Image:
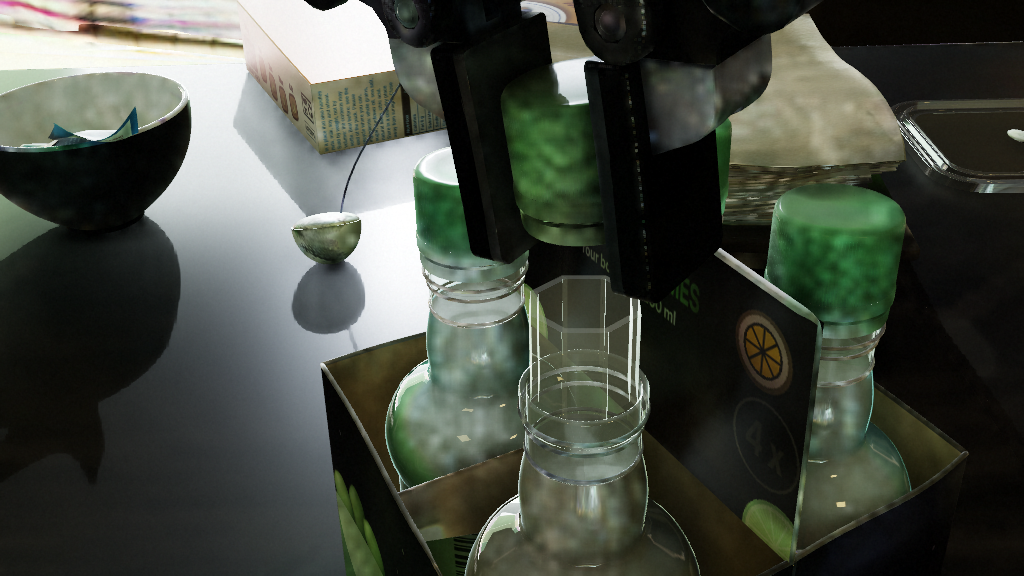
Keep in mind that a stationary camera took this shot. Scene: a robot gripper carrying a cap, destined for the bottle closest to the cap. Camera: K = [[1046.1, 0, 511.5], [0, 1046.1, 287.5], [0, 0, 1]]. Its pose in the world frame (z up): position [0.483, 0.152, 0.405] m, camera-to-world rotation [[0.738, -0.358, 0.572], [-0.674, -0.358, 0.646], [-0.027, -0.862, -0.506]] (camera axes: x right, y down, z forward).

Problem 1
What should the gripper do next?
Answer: Swing the cap's top 8° right, pivoting on its lower end. Shift the cap 1.8 mm left. Then push it straight on.

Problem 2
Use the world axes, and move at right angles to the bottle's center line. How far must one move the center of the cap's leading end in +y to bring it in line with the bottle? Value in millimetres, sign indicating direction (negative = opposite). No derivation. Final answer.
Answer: 1.7

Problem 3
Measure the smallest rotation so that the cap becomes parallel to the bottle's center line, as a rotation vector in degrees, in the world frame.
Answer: [6, 5, 0]

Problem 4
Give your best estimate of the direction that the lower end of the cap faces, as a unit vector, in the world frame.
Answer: [0.09, -0.11, -0.99]
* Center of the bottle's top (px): [584, 302]
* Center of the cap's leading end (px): [596, 211]
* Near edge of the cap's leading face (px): [596, 246]
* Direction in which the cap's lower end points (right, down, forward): [0.16, 0.86, 0.48]
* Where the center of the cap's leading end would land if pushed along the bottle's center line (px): [595, 304]
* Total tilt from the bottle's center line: 8°
